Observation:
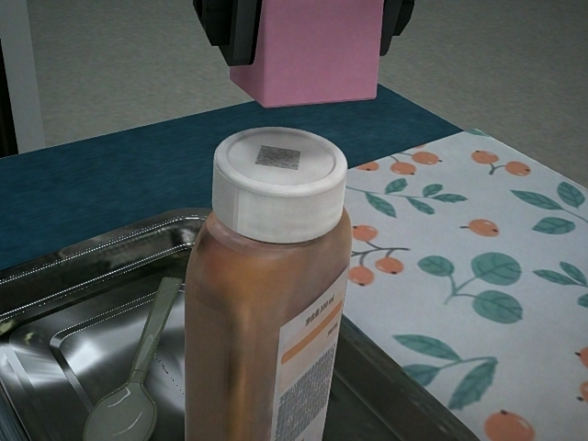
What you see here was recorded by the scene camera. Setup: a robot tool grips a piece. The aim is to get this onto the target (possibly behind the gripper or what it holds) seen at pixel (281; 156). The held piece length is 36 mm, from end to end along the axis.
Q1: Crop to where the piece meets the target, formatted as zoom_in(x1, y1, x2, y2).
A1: zoom_in(180, 0, 480, 300)
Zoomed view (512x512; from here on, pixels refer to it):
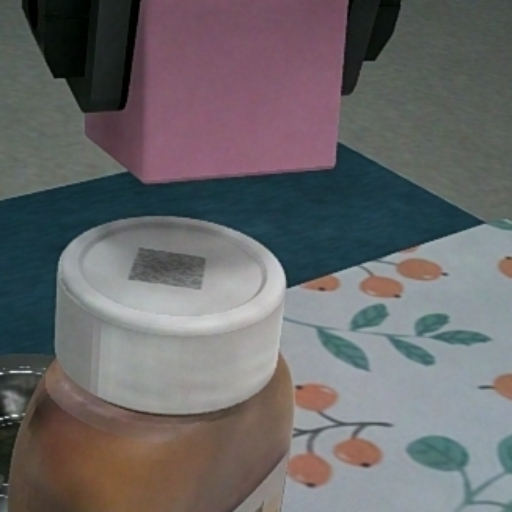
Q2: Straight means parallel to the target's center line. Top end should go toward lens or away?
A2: toward
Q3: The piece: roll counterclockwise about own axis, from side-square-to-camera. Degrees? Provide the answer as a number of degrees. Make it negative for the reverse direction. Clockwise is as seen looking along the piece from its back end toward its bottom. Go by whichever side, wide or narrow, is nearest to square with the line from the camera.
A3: 22
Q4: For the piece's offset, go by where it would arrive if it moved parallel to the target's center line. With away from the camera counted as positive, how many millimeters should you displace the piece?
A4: -9.0 mm
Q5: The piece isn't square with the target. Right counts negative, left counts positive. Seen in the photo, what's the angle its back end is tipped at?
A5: 3°
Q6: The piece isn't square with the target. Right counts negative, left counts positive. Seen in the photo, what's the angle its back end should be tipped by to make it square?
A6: -3°
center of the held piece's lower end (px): (207, 152)
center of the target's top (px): (173, 265)
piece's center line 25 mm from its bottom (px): (212, 5)
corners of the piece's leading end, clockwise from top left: (83, 136), (260, 125), (340, 169), (143, 185)
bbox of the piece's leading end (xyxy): [83, 125, 340, 185]
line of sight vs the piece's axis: 76°
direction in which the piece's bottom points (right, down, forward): [-0.03, 0.91, 0.42]
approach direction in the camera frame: [-0.08, 0.82, 0.57]
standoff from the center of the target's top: 18.2 mm
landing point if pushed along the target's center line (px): (198, 244)
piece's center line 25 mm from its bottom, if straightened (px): (221, 11)
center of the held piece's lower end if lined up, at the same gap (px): (180, 172)
